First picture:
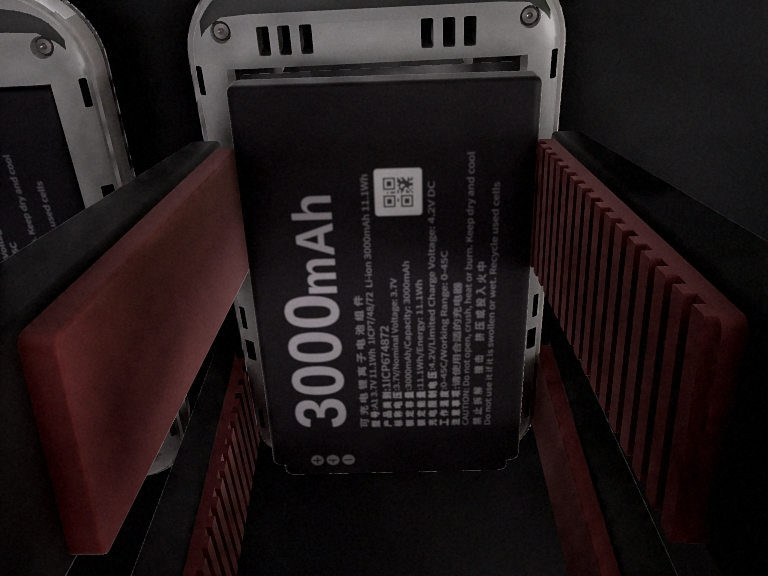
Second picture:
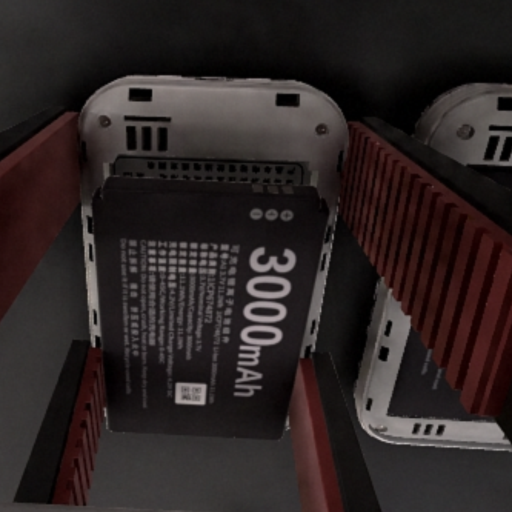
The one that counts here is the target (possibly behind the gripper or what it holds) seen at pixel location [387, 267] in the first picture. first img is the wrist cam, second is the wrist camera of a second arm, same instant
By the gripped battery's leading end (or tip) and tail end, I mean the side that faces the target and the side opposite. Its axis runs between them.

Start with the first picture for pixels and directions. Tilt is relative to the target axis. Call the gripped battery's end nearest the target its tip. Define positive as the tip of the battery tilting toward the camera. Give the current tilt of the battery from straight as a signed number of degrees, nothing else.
-5.2
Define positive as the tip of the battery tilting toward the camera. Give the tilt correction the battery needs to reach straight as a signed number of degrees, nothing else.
5.2
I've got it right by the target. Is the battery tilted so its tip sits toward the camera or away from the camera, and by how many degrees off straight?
Tip away from the camera, 5.2°
